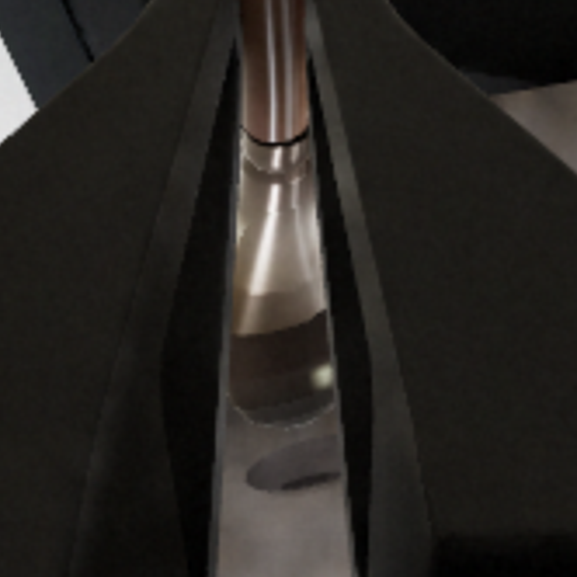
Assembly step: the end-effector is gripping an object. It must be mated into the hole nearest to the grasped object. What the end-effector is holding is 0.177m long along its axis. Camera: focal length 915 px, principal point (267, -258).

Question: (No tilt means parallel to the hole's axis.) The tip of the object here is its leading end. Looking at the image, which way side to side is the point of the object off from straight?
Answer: Right

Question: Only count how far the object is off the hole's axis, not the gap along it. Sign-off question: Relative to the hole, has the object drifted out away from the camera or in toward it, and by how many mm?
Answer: Out away from the camera, 3.5 mm

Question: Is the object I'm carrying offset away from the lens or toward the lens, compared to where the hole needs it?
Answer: It's offset away from the lens.

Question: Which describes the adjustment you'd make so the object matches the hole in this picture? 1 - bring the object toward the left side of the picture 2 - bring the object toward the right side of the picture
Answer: 2

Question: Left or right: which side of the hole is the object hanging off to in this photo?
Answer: left
